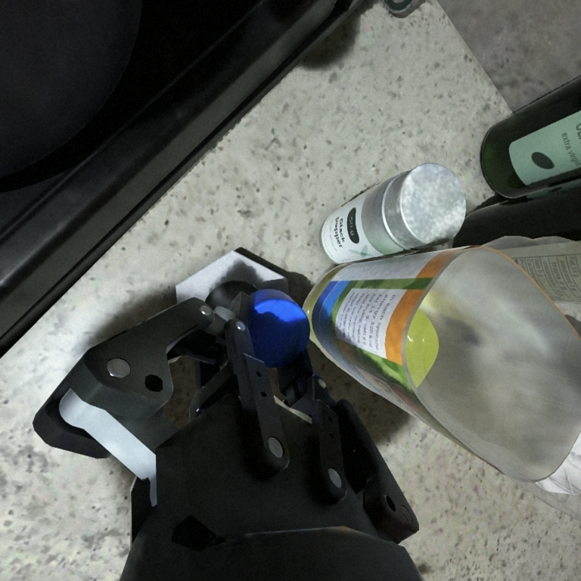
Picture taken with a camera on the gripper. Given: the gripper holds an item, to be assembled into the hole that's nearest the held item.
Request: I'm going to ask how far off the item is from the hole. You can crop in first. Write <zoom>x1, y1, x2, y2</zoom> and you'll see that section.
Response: <zoom>150, 230, 330, 410</zoom>
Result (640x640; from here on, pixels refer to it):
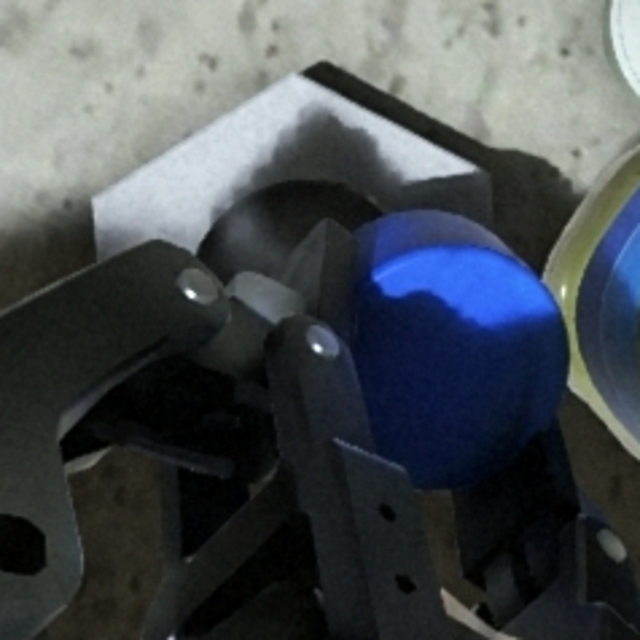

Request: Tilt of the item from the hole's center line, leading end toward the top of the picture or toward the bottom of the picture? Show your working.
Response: Leading end at x=416, y=319
20 mm back along its center line: x=440, y=360
If it were straight, that would be at x=441, y=335
The difference has a component of 25.9 px toward the bottom of the picture
At about 6.09 px/mm, that's 25.9 / 6.09 = 4.3 mm
Its tail end leans asin(4.3 / 20) = 12° that way, so its leading end points toward the top of the picture
Final answer: up

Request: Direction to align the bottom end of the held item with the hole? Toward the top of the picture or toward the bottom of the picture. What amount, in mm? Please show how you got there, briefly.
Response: Leading end at x=416, y=319, hole at x=310, y=297
Gap along the axis ≈ 18.5 mm
Pushed straight in, it lands at x=398, y=308
Its miss has a component of 13.4 px toward the bottom of the picture
Scale that way ≈ 5.05 px/mm
Offset = 13.4 / 5.05 = 2.7 mm
Final answer: 2.7 mm up

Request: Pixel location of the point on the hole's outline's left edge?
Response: x=185, y=301

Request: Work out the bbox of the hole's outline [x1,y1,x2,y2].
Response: [185, 178, 426, 416]

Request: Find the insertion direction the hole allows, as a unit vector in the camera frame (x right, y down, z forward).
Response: [-0.28, -0.02, 0.96]

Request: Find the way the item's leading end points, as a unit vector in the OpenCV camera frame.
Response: [-0.27, -0.24, 0.93]

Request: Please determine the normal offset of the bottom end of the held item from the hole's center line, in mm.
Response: 17.6
